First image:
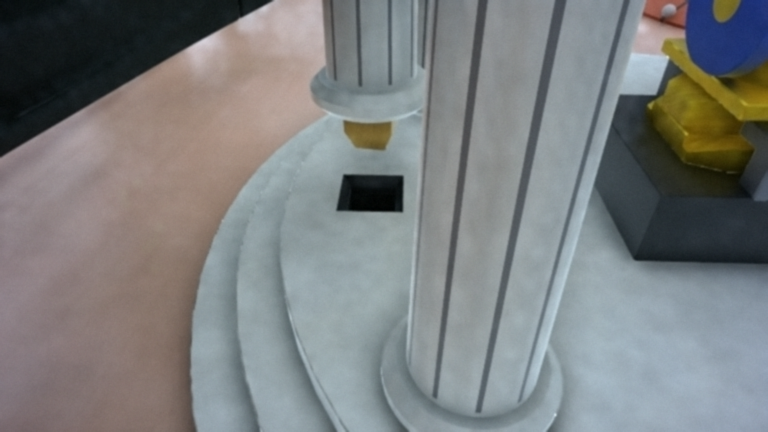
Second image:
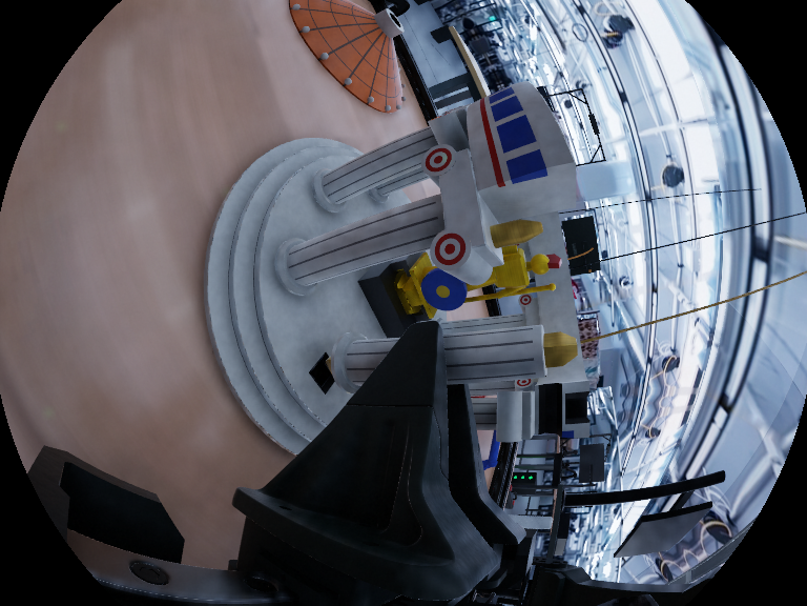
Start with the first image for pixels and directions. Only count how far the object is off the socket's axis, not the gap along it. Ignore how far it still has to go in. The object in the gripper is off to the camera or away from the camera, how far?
Away from the camera, 6.5 mm.
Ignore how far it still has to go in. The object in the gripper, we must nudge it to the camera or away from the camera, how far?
To the camera, 6.5 mm.
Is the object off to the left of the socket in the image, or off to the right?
It's off to the right.
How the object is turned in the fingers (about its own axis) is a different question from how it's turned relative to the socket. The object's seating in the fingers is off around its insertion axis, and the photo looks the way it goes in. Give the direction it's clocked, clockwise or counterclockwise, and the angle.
clockwise, 29.3°
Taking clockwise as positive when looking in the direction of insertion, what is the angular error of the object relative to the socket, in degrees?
8.5°
